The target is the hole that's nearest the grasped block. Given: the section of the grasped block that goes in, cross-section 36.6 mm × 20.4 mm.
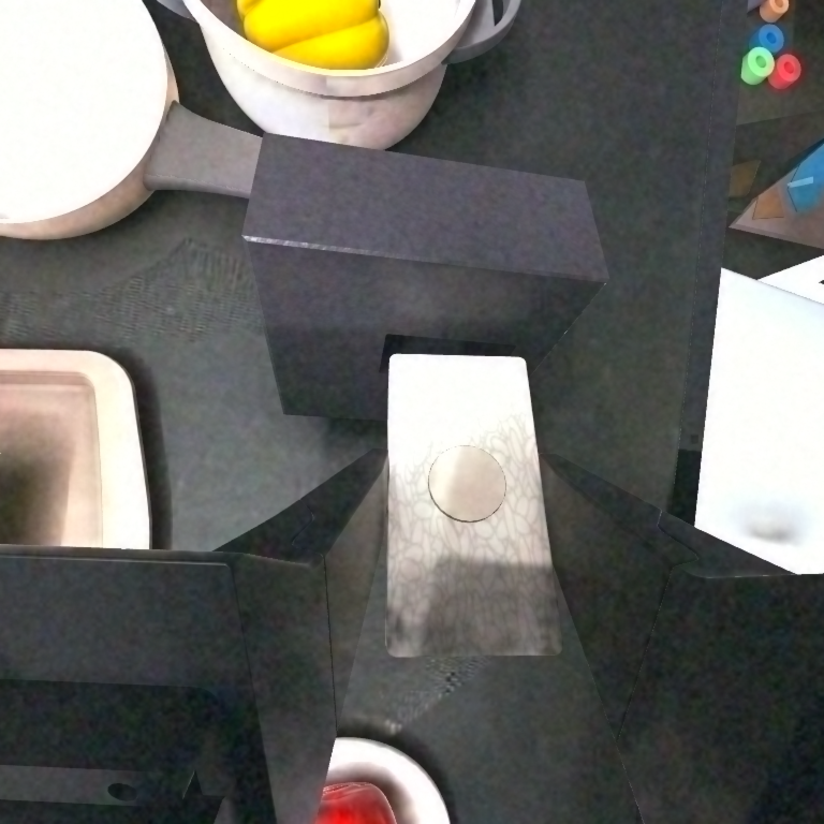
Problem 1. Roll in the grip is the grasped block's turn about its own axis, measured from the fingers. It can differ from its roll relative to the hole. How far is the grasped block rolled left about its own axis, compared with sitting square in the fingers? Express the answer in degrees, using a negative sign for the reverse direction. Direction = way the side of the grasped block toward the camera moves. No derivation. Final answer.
-4
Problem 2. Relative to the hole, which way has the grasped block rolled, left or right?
left
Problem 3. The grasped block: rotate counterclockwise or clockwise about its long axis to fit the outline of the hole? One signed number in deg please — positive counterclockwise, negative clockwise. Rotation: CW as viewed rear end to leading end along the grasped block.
-5
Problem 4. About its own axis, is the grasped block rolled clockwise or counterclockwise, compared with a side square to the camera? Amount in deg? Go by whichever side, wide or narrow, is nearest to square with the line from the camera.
10° clockwise
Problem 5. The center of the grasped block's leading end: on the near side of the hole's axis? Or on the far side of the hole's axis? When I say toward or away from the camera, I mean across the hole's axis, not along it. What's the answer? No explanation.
near side
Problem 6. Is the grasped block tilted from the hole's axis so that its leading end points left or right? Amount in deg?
0°
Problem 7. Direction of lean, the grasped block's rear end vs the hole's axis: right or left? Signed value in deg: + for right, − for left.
0
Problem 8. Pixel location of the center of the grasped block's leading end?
(452, 373)
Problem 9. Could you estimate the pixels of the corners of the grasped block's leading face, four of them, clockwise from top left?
(390, 351), (525, 356), (505, 391), (388, 388)
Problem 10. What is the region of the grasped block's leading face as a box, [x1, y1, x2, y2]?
[388, 351, 525, 391]
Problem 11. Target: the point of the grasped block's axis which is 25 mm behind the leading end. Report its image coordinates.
(457, 456)
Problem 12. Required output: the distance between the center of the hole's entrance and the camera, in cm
13.4 cm
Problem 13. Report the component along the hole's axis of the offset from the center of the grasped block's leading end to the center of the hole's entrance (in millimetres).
7
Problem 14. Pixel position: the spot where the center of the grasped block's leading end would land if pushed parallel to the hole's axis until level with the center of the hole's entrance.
(451, 352)
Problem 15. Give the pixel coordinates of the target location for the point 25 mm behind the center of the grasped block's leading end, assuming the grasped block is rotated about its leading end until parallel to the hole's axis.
(457, 455)
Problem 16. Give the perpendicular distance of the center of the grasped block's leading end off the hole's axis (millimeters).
4
